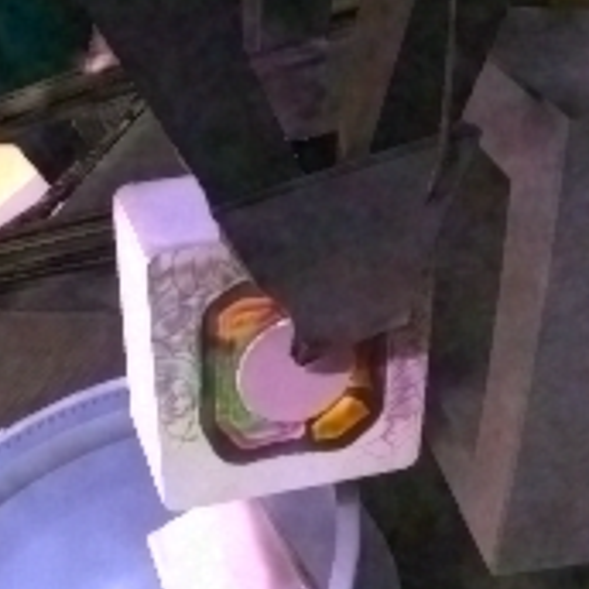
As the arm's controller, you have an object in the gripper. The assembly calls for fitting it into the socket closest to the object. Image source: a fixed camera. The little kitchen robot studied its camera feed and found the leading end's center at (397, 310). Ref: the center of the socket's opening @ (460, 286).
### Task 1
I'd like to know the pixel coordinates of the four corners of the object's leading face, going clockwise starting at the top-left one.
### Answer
(373, 154), (439, 216), (417, 465), (363, 384)
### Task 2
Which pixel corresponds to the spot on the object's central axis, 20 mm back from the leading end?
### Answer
(260, 331)
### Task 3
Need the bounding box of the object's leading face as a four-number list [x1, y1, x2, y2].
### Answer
[363, 154, 439, 465]
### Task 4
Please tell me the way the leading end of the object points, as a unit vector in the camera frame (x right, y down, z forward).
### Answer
[0.97, -0.18, 0.16]
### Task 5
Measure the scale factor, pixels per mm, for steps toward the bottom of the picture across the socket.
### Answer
7.6
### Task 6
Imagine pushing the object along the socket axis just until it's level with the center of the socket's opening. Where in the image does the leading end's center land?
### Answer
(438, 307)
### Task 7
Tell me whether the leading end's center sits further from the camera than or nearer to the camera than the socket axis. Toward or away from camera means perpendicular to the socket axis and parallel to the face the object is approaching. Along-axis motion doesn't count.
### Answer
Further
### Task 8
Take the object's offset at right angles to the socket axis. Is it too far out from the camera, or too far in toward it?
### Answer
Too far out from the camera, 11 mm.
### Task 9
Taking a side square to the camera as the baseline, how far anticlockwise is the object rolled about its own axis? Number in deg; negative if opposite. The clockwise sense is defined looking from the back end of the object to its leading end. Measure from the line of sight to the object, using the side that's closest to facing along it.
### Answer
-32
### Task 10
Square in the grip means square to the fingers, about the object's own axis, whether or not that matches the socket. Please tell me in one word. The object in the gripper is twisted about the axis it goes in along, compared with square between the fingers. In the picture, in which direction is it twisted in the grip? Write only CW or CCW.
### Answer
CCW
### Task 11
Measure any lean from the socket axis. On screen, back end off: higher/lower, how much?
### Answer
Lower, 4°
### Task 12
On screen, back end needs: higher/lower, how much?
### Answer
Higher, 4°
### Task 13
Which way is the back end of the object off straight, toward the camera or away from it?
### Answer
Toward the camera, by 5°.
